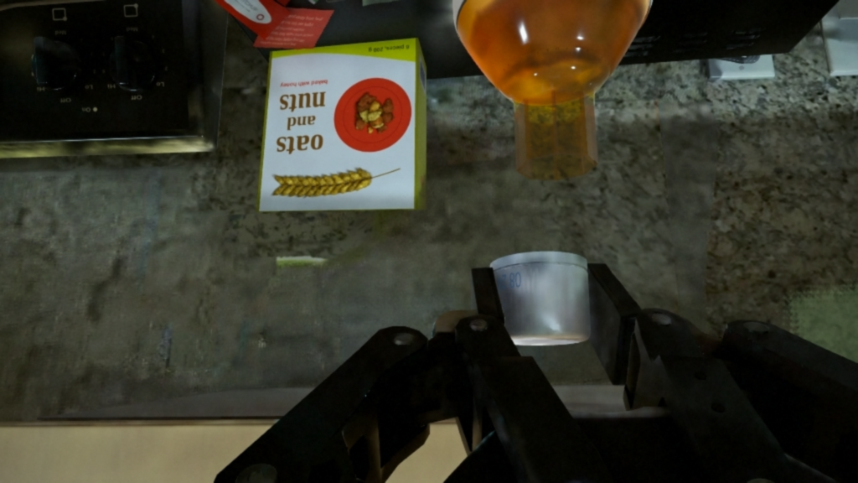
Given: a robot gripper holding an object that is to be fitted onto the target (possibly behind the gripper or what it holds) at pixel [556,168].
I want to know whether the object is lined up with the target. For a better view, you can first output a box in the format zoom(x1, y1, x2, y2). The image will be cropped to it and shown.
zoom(400, 120, 680, 400)
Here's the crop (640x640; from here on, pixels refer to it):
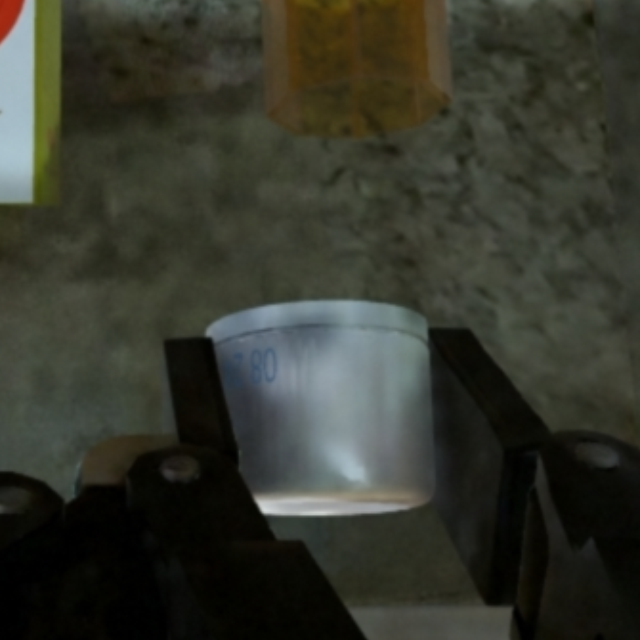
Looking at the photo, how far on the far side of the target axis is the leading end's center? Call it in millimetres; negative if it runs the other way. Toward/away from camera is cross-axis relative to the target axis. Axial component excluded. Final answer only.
5.7
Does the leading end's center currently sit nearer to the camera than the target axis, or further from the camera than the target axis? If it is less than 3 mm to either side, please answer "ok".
Further
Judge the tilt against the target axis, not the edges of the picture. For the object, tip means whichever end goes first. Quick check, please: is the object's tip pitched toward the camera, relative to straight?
No
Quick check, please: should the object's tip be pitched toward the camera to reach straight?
Yes
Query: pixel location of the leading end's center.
(314, 330)
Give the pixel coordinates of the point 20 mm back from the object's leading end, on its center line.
(321, 472)
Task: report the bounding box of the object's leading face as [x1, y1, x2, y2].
[205, 300, 426, 355]
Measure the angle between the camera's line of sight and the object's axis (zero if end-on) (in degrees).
75°
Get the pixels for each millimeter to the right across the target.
7.3
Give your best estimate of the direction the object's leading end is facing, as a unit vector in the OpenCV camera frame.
[0.01, -0.95, 0.30]
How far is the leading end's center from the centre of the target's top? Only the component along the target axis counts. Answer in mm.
30.1 mm
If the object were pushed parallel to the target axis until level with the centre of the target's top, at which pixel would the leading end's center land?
(302, 129)
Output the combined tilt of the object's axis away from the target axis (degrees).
5°
